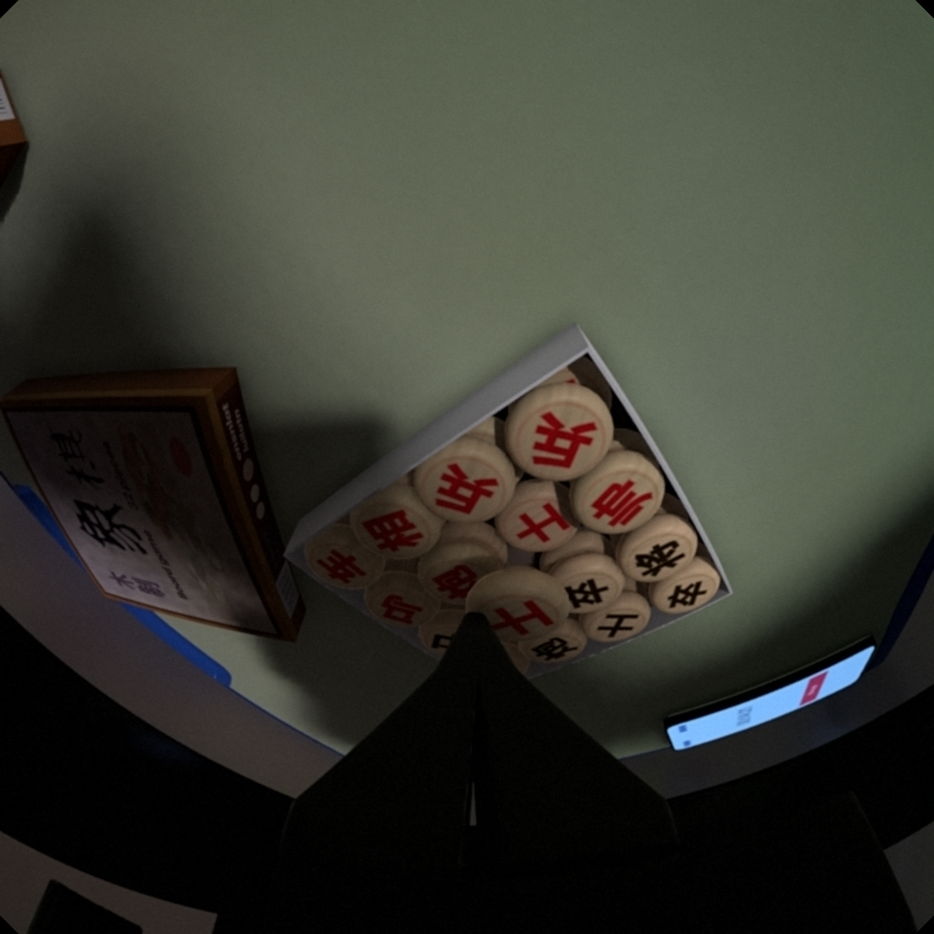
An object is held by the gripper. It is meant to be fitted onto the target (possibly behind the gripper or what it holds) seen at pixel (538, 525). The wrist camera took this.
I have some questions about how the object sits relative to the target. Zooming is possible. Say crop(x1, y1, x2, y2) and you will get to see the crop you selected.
crop(390, 460, 600, 670)
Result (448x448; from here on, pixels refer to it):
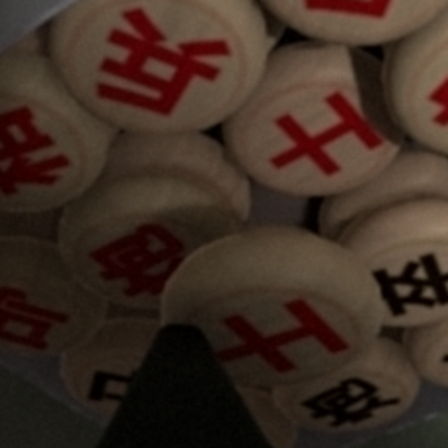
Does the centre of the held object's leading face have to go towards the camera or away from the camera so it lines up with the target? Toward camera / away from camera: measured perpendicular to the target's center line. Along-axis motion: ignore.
Towards
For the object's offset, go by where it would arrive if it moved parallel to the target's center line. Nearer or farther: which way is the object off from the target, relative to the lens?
Farther
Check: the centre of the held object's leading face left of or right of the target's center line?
Left
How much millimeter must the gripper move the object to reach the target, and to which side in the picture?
7.2 mm to the right
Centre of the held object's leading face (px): [272, 287]
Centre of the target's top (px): [317, 140]
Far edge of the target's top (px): [319, 200]
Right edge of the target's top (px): [405, 133]
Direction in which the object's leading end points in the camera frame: [0.09, -0.61, 0.79]
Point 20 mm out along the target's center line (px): [327, 250]
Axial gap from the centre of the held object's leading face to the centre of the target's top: 0.0239 m
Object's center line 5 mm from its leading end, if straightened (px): [273, 319]
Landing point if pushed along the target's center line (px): [267, 154]
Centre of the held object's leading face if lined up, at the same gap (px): [329, 274]
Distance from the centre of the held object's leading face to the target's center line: 0.0074 m
